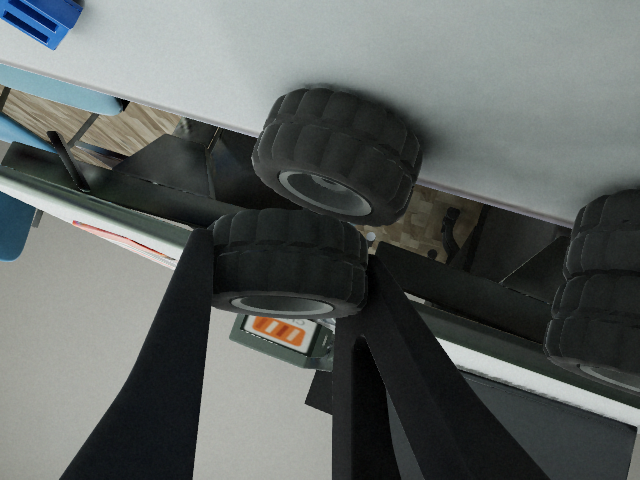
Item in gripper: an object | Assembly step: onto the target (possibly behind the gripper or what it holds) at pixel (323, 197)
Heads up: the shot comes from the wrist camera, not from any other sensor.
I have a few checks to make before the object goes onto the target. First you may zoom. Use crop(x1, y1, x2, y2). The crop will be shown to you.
crop(140, 40, 460, 360)
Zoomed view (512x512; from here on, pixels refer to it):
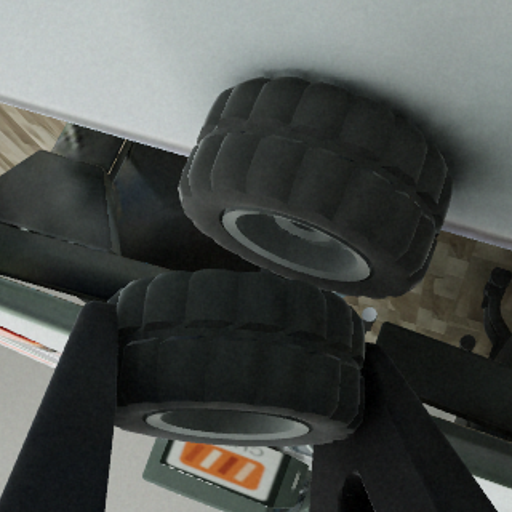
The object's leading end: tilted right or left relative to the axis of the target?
left
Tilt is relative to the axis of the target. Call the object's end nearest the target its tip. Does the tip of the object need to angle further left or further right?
Further right
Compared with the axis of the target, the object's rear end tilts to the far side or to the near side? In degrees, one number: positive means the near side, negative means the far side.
8
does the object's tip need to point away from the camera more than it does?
no
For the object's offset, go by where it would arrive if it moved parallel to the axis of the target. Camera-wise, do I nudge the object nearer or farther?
nearer
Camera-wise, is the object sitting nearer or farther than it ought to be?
farther
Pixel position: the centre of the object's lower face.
[236, 311]
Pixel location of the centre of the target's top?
[294, 251]
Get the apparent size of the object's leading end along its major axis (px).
256
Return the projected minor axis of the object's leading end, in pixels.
82
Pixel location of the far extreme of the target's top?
[280, 279]
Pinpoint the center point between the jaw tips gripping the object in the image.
[227, 351]
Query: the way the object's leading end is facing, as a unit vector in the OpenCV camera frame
[0.05, -0.95, 0.31]
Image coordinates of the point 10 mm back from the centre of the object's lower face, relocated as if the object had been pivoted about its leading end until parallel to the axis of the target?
[204, 391]
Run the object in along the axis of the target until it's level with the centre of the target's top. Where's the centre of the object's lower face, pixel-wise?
[261, 247]
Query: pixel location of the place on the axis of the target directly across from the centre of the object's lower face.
[268, 318]
